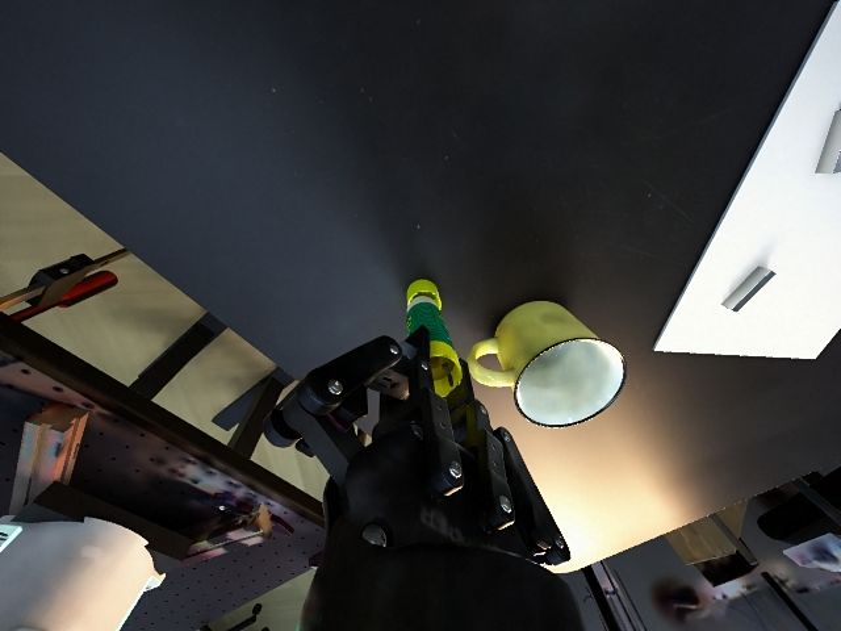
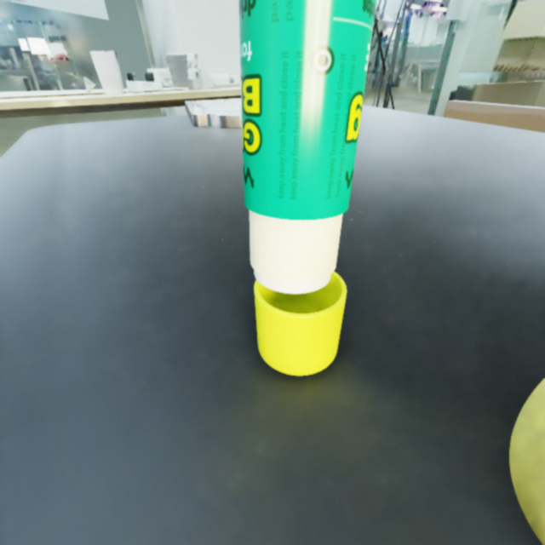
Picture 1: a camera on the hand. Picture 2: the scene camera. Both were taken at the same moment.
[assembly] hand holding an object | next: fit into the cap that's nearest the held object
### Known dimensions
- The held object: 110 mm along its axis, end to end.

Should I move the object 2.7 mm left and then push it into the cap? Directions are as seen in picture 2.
Not yet. That move goes the wrong way. Tilt the object's back end 5.8° towards the camera, pivoting on its leading end. Shift the object 2.7 mm right. Then guide it straight in.
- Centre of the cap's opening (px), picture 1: (424, 306)
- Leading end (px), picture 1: (421, 308)
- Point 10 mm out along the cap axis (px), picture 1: (425, 311)
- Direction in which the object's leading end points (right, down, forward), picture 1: [-0.07, -0.37, 0.93]
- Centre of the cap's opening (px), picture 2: (300, 285)
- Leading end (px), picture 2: (292, 274)
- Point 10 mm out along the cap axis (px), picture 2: (301, 260)
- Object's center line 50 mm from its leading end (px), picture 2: (301, 97)
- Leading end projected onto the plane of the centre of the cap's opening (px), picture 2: (291, 285)
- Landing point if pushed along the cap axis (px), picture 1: (421, 306)
